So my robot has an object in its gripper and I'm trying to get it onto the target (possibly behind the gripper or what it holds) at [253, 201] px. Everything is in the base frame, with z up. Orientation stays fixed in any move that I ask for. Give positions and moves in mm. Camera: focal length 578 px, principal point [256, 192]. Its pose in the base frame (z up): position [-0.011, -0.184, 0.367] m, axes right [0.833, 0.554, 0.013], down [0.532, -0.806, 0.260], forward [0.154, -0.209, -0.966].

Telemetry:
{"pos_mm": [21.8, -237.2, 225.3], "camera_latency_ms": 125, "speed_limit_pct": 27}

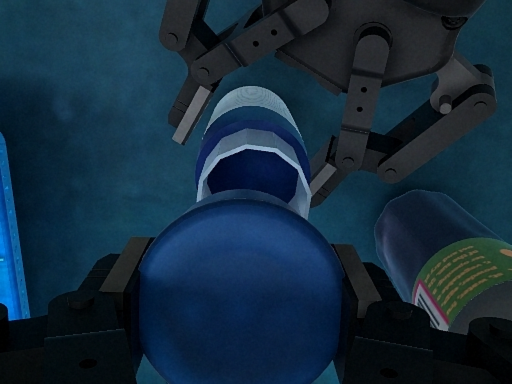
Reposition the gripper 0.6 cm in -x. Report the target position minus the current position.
[-6.0, 0.0, 0.0]
